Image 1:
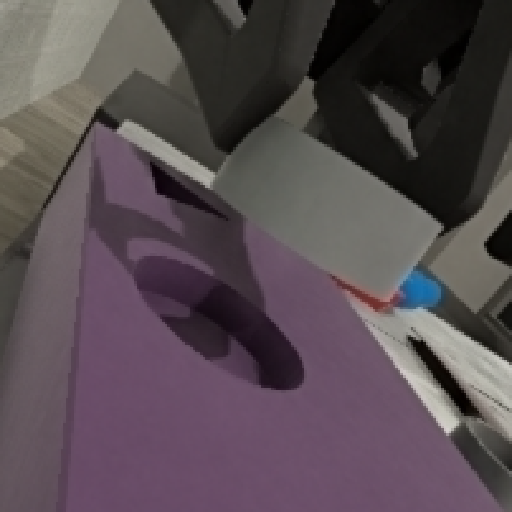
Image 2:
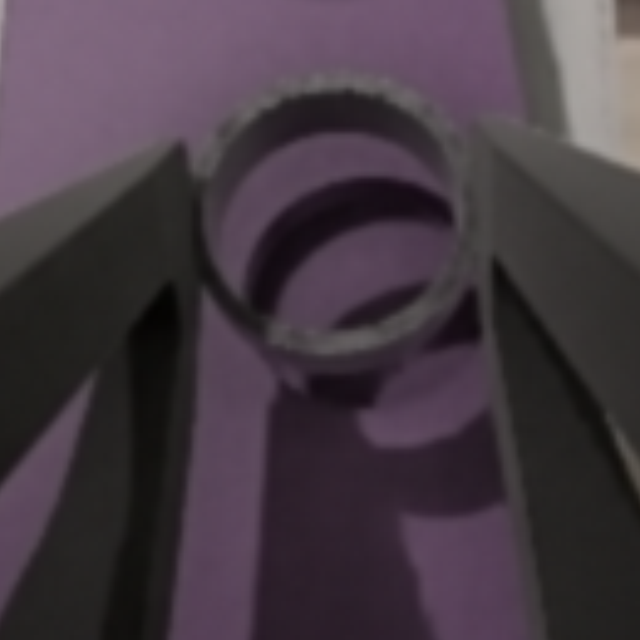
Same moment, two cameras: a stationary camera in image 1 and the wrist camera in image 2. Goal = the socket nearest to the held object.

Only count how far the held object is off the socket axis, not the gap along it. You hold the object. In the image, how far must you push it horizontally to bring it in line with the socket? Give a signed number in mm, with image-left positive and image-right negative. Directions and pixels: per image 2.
-2.4 mm
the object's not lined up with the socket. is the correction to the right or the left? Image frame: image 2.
to the right
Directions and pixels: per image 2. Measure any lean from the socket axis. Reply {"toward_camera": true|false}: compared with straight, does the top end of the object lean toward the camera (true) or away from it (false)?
{"toward_camera": true}
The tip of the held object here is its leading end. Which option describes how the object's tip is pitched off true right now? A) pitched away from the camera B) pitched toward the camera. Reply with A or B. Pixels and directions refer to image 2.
A
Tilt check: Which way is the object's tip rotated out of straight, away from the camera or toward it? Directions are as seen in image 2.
The tip is rotated 5° away from the camera.
